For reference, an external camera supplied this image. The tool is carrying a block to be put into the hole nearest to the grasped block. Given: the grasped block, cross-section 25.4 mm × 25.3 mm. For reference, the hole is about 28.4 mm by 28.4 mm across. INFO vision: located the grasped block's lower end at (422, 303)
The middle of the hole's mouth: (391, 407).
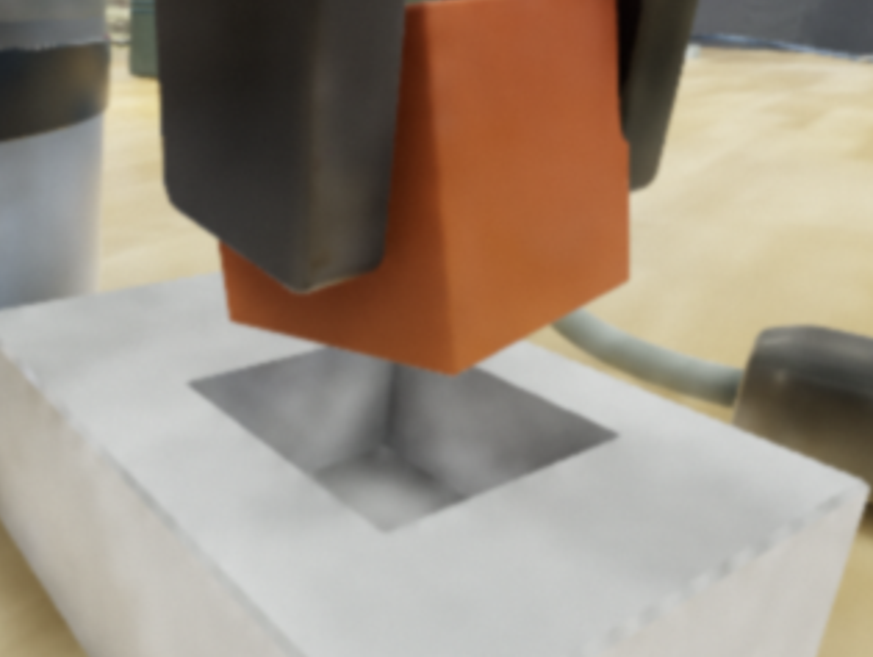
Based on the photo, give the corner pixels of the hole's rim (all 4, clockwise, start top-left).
(184, 382), (396, 329), (623, 435), (383, 534)
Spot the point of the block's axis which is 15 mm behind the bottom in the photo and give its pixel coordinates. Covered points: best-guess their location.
(409, 137)
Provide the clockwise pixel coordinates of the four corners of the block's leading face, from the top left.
(227, 323), (402, 255), (632, 282), (455, 379)
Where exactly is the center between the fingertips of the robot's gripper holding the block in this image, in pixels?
(417, 192)
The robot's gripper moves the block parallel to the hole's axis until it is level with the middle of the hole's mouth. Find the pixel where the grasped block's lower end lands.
(411, 404)
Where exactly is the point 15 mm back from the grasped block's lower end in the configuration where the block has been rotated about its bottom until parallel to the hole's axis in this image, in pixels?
(440, 136)
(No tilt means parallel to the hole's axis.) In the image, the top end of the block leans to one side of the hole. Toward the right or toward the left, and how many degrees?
Toward the left, 10°
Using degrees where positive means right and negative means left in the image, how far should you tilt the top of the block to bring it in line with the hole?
10°
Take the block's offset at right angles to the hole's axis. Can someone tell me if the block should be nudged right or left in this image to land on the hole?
It should be nudged left.
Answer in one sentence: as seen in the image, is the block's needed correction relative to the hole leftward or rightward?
Its needed correction is leftward.
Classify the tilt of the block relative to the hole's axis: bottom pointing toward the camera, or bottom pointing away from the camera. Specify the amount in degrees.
Toward, 1°
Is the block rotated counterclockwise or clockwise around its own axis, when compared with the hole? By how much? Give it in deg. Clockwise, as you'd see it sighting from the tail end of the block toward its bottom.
Counterclockwise, 7°
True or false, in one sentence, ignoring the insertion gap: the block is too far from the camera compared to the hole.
True, it is too far from the camera.
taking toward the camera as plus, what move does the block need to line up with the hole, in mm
+1.2 mm
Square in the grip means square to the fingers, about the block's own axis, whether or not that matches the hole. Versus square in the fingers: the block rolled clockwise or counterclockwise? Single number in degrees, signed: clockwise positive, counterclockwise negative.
-9
